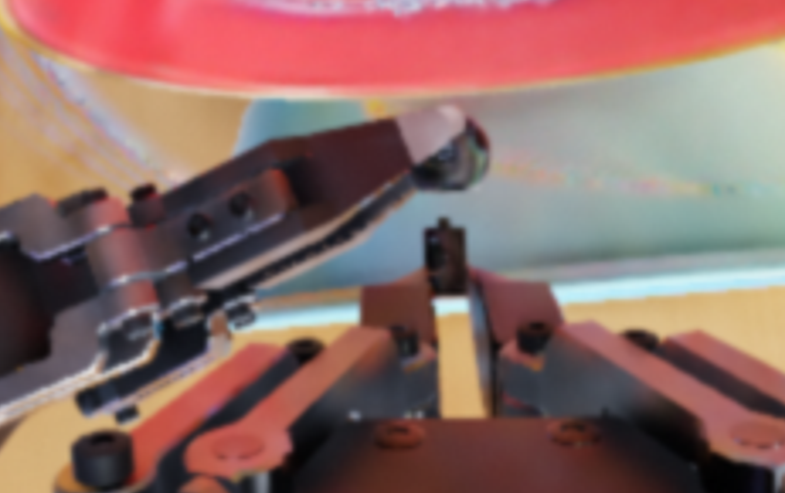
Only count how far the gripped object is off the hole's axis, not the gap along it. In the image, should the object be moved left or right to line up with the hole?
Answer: Right
